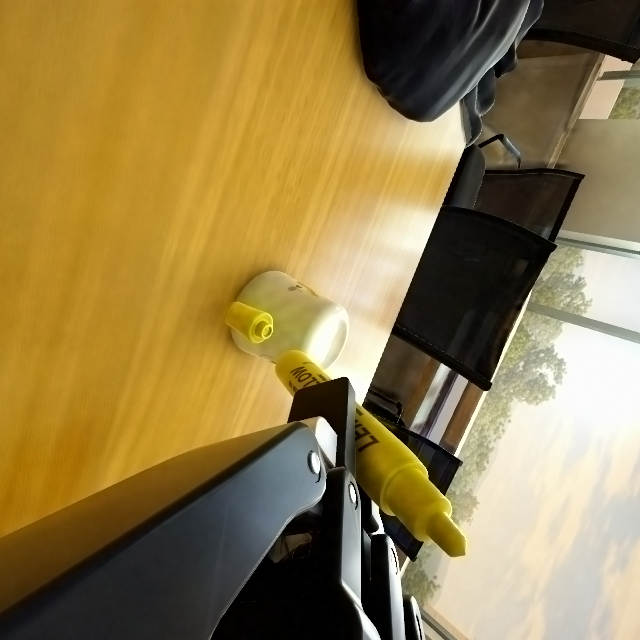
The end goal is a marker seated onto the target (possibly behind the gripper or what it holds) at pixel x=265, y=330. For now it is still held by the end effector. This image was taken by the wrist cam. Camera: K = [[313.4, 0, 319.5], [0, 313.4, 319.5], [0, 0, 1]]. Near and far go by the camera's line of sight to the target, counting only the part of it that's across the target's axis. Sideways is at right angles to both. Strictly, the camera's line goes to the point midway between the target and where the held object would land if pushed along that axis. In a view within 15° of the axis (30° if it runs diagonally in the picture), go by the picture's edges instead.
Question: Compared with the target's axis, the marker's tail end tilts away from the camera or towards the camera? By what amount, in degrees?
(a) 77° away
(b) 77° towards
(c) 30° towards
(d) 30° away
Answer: c
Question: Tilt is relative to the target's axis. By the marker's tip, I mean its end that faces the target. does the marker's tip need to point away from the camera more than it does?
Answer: no
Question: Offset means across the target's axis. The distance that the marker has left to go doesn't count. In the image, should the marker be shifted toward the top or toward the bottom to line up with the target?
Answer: Toward the top
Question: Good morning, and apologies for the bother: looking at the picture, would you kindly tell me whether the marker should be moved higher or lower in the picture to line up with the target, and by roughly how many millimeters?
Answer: Higher, by 9.4 mm
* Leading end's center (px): (291, 365)
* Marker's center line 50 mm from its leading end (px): (334, 412)
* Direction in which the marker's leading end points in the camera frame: [-0.40, -0.22, 0.89]
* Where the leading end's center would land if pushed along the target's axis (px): (259, 346)
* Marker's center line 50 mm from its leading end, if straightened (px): (374, 415)
